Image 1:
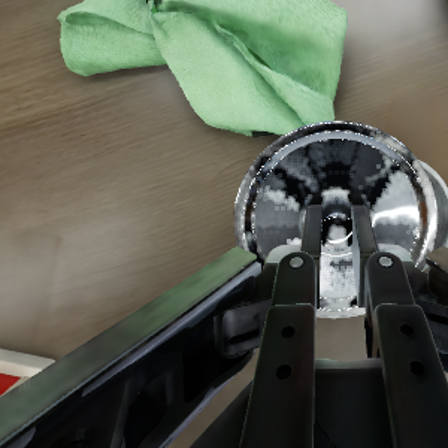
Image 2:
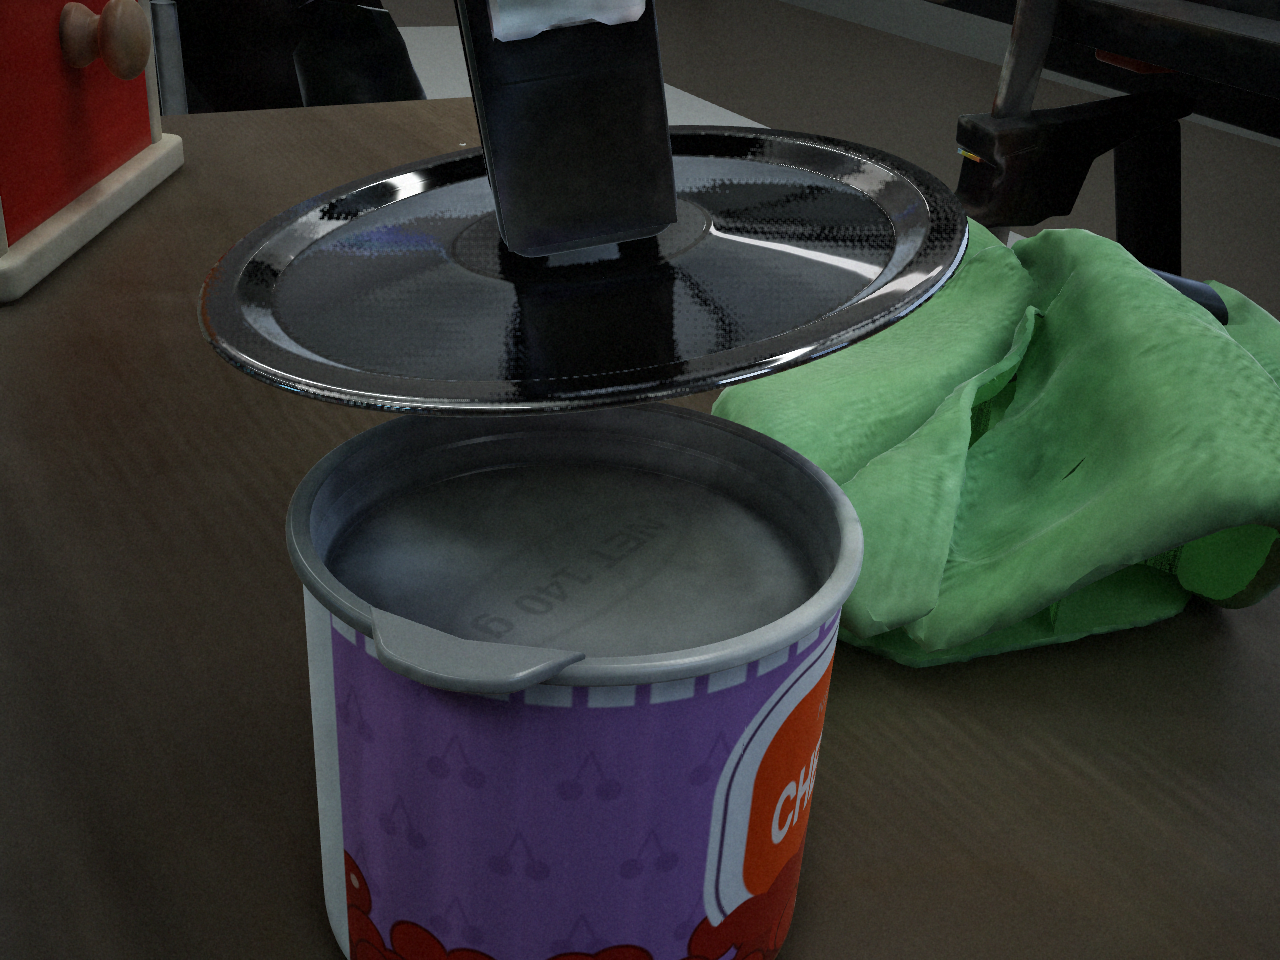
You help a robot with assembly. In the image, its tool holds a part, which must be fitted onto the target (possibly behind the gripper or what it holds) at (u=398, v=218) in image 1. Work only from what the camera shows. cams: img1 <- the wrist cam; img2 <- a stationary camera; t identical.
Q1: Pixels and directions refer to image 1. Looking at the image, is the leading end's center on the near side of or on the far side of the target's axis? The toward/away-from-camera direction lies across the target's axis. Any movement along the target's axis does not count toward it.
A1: Near side

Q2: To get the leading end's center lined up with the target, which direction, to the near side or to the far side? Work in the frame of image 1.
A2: Far side

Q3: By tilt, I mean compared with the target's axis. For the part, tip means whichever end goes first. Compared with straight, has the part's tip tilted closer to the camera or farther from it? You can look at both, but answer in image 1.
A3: Closer to the camera.

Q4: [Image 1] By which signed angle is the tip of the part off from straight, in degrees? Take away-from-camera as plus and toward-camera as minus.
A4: -9°

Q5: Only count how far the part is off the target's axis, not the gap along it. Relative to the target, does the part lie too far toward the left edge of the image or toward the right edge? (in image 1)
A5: It lies too far toward the left edge.
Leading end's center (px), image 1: (336, 220)
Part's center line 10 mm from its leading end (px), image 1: (337, 230)
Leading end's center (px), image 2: (583, 252)
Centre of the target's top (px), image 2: (570, 509)
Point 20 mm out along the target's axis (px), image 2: (577, 347)
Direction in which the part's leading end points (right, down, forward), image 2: [0.09, 0.87, 0.49]
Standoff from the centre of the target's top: 19.4 mm
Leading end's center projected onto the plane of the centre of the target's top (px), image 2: (577, 388)
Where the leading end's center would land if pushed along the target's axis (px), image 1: (336, 208)
